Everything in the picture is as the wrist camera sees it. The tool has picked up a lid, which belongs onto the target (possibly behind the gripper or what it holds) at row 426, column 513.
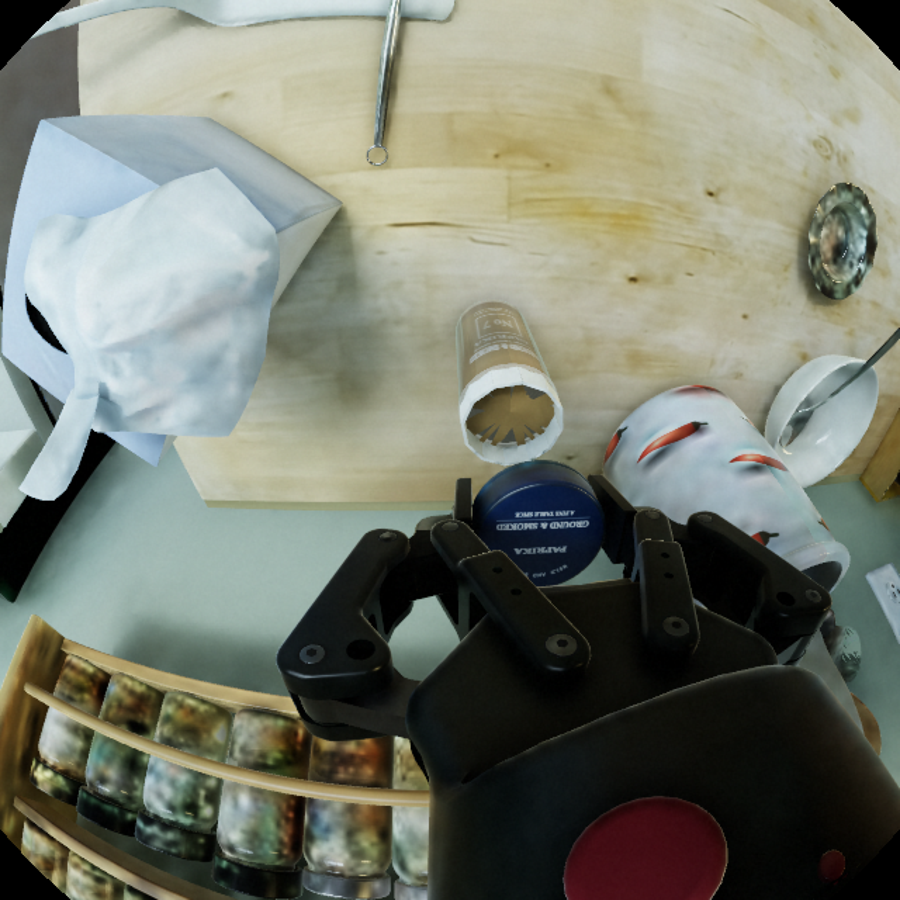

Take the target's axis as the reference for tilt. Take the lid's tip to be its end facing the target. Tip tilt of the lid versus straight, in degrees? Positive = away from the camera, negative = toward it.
+15°
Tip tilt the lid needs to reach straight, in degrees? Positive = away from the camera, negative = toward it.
-15°
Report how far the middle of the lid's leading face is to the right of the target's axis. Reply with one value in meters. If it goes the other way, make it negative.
0.0001
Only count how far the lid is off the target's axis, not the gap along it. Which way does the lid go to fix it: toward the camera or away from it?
Toward the camera, 18.8 mm.
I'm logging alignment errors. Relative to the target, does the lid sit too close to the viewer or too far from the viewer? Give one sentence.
It sits too far from the viewer.
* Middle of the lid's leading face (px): (534, 517)
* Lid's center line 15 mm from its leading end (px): (541, 540)
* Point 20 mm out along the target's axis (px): (520, 456)
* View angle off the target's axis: 38°
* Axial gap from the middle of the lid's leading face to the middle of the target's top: 0.0364 m
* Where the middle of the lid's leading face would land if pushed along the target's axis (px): (521, 457)
